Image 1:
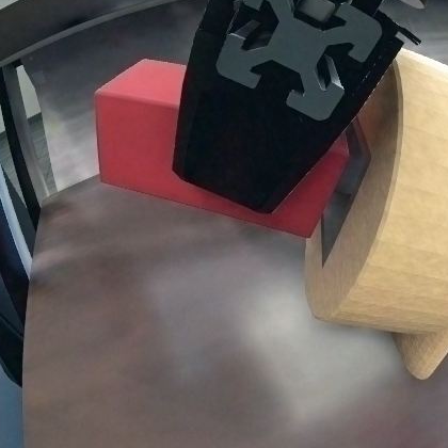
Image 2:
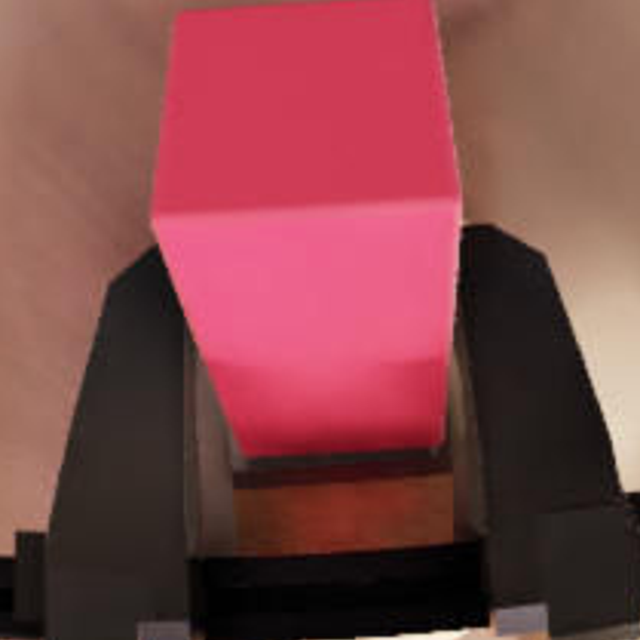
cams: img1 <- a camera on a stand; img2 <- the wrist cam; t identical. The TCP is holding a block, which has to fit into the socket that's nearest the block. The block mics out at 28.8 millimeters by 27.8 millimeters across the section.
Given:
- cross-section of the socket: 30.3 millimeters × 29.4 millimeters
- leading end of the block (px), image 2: [338, 369]
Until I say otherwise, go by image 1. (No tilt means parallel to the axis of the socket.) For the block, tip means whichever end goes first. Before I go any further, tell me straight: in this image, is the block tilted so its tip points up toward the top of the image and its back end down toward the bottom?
No
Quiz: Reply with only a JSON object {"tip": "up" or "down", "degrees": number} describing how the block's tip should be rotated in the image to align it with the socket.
{"tip": "up", "degrees": 5}
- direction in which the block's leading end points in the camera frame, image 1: [0.96, 0.27, 0.02]
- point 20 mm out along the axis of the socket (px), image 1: [266, 162]
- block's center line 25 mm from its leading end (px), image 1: [239, 144]
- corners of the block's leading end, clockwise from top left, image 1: [342, 106], [353, 155], [310, 241], [311, 180]
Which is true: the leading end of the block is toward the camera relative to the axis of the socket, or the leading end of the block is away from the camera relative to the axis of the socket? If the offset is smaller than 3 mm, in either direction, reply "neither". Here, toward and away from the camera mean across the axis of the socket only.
neither
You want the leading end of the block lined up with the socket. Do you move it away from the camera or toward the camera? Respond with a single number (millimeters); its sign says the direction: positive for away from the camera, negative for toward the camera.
-2
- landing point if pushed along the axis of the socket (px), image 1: [338, 172]
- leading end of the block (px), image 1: [328, 170]
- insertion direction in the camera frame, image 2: [0.03, 0.73, 0.69]
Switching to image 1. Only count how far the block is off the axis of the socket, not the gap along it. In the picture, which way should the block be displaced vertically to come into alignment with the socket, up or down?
Down
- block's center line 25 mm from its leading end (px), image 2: [326, 283]
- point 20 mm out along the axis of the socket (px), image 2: [312, 303]
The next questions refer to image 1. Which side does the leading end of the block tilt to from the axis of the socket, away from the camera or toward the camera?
away
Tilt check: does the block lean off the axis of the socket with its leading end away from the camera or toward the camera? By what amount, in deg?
away, 2 degrees
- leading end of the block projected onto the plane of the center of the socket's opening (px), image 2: [339, 378]
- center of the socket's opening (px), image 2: [326, 378]
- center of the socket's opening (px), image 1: [338, 177]
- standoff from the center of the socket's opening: 3 mm
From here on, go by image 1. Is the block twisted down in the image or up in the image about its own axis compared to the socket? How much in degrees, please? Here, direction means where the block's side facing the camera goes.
down, 1 degree
